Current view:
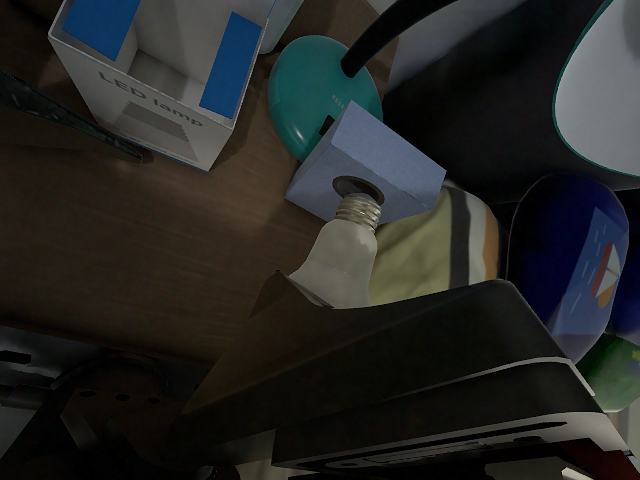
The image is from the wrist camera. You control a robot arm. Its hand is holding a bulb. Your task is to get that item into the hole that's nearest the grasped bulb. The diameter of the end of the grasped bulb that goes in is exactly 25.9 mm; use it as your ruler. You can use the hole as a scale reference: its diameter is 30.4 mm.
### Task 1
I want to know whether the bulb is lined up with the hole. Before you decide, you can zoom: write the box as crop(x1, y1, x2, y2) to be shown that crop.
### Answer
crop(280, 110, 540, 370)
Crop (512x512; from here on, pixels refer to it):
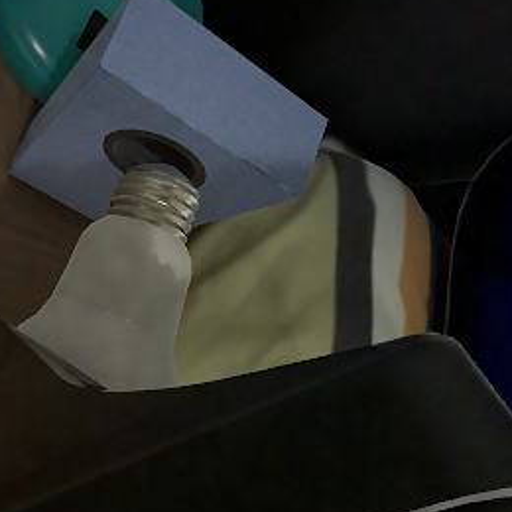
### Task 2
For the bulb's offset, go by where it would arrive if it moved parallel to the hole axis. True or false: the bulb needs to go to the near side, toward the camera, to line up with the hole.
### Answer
False
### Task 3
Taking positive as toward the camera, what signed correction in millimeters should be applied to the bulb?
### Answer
-18.1 mm
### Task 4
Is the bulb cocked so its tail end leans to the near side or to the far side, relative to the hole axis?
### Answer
far side
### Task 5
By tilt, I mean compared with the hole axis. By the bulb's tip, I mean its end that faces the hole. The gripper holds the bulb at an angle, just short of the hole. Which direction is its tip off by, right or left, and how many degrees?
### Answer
Left, 2 degrees
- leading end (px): [167, 169]
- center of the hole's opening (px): [153, 162]
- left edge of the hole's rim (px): [112, 146]
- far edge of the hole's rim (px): [146, 180]
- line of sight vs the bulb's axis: 69°
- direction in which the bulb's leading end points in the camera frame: [0.36, -0.92, 0.14]
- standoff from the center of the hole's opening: 9.7 mm
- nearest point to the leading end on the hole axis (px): [143, 186]
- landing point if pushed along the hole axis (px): [177, 143]
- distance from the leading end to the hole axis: 18.8 mm
